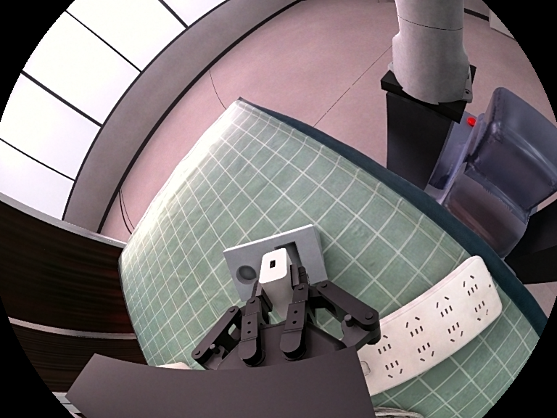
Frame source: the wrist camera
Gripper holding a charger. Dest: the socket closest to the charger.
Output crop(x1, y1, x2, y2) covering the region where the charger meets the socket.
crop(230, 220, 330, 320)
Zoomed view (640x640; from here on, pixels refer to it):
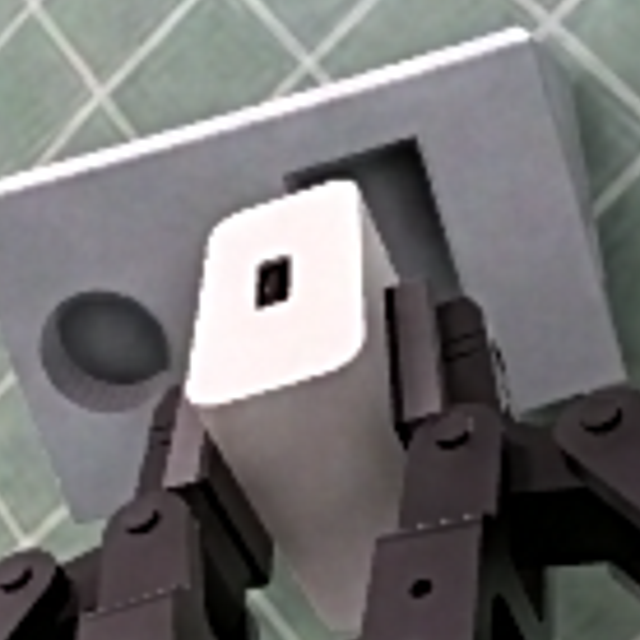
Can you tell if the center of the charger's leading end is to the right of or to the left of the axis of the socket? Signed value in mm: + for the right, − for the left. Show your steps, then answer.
Leading end at (338, 311), socket at (386, 277)
Gap along the axis ≈ 24.1 mm
Pushed straight in, it lands at (340, 271)
Its miss has a component of 46.6 px to the left
Scale that way ≈ 5.29 px/mm
Offset = 46.6 / 5.29 = 8.8 mm
Answer: -8.8
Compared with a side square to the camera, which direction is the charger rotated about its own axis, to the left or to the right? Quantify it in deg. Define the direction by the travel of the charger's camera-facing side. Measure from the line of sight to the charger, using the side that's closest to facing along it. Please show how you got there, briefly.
Across its leading end, its midline runs from (278, 330) to (398, 292)
Square to the camera, that would run from (273, 312) to (402, 310)
So it's rolled about 20° to the left
Answer: 20° left
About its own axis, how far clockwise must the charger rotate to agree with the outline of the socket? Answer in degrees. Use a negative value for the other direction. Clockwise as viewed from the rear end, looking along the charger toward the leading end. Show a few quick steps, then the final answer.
Across its leading end, its midline runs from (278, 330) to (398, 292)
Matched to the socket, that would run from (276, 326) to (399, 295)
So it's rolled about 4° anticlockwise
Answer: 4
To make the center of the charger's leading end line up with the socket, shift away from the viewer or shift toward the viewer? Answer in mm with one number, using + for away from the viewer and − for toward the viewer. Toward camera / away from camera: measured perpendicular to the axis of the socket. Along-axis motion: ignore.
1.2
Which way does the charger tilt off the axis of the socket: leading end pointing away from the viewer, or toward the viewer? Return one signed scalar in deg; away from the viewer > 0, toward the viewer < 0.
-17
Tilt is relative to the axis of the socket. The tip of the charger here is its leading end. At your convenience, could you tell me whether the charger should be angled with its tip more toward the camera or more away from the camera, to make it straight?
Away
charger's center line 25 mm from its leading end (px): (339, 402)
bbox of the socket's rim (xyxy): [281, 135, 487, 410]
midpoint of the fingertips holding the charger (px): (331, 381)
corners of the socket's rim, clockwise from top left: (281, 175), (416, 135), (487, 373), (358, 410)
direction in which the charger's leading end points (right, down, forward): [0.01, -0.31, 0.95]
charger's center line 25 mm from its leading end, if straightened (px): (335, 362)
